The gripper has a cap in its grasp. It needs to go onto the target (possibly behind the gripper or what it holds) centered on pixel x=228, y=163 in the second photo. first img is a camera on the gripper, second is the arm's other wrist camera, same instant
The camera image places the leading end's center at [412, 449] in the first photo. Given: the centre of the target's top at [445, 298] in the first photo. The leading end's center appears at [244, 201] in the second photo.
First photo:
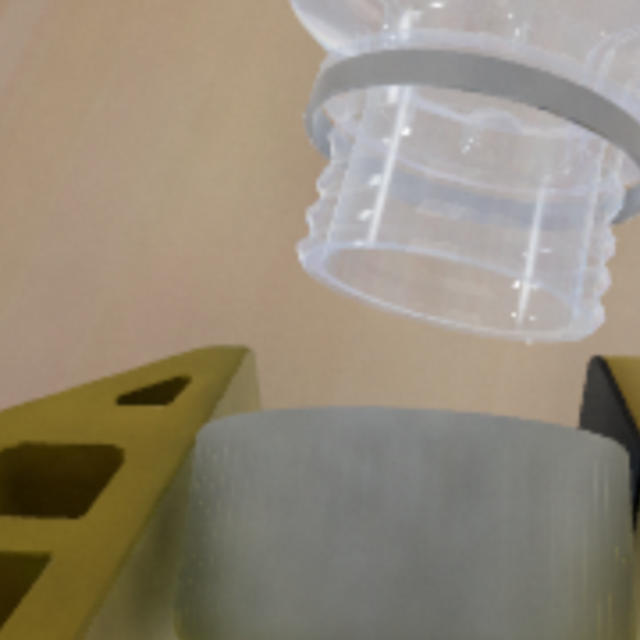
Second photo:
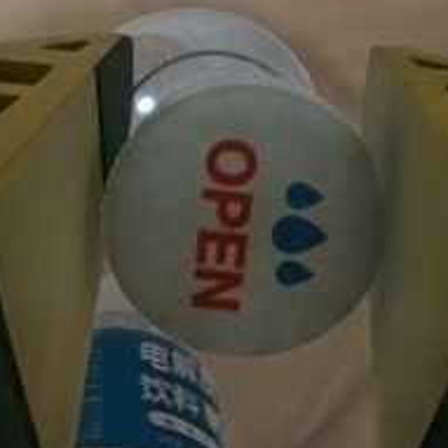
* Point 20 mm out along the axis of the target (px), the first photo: [393, 531]
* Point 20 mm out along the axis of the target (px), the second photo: [257, 182]
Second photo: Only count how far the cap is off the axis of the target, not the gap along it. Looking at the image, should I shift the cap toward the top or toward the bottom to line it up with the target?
Shift it toward the top of the image.
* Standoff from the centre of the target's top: 13.7 mm
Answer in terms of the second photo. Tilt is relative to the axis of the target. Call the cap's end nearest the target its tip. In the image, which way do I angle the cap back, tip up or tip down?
Tip down
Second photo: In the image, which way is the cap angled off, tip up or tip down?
Tip up
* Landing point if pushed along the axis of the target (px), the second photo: [225, 186]
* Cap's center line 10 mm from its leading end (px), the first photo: [405, 586]
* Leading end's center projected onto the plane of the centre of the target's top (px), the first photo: [448, 289]
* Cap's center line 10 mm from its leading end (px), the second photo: [245, 220]
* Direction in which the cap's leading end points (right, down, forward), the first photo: [0.04, -0.87, 0.48]
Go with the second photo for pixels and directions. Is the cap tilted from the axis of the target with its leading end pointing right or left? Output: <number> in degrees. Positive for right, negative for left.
11
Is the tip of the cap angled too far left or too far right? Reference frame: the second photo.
Too far right
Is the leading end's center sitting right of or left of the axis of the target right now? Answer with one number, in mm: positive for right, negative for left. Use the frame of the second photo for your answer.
-0.4
